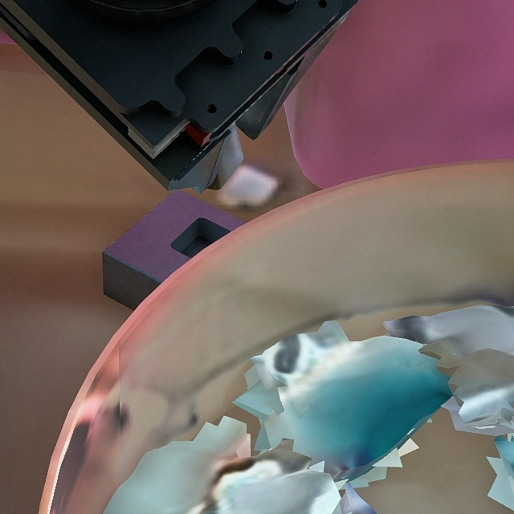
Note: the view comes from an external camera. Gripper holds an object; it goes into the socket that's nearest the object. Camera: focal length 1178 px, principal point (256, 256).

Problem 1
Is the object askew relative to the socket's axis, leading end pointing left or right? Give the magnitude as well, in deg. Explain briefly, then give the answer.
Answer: Leading end at (205, 168)
10 mm back along its center line: (199, 143)
If it were straight, that would be at (206, 144)
The difference has a component of 6.9 px left
At about 3.05 px/mm, that's 6.9 / 3.05 = 2.3 mm
Its top leans asin(2.3 / 10) = 13° that way, so its leading end points right
Answer: right, 13°
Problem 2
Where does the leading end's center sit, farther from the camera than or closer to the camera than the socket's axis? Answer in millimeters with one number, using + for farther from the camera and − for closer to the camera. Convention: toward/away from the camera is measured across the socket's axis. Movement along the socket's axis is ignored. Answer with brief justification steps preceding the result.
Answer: Leading end at (205, 168), socket at (210, 244)
Gap along the axis ≈ 33.4 mm
Pushed straight in, it lands at (202, 242)
Its miss has a component of 1.2 px farther from the camera
Scale that way ≈ 1.91 px/mm
Offset = 1.2 / 1.91 = 0.6 mm
Answer: 0.6
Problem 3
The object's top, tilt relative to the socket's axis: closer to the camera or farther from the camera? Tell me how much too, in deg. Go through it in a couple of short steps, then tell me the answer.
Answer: Leading end at (205, 168)
10 mm back along its center line: (199, 143)
If it were straight, that would be at (206, 144)
The difference has a component of 1.4 px farther from the camera
At about 1.86 px/mm, that's 1.4 / 1.86 = 0.8 mm
Its top leans asin(0.8 / 10) = 5° that way, so its leading end points closer to the camera
Answer: farther, 5°
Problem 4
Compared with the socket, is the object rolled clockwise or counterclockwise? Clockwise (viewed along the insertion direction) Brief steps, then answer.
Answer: Across its leading end, its midline runs from (178, 162) to (234, 174)
Matched to the socket, that would run from (179, 161) to (232, 175)
So it's rolled about 3° counterclockwise
Answer: counterclockwise
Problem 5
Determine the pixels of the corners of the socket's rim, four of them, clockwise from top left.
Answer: (166, 245), (200, 216), (253, 242), (220, 273)
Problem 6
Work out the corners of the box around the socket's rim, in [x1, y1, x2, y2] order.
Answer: [166, 216, 253, 273]
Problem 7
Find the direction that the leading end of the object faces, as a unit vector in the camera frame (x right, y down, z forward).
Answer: [0.16, 0.77, 0.62]
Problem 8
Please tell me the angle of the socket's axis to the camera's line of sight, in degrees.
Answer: 48°
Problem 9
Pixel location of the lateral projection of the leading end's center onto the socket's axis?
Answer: (214, 170)
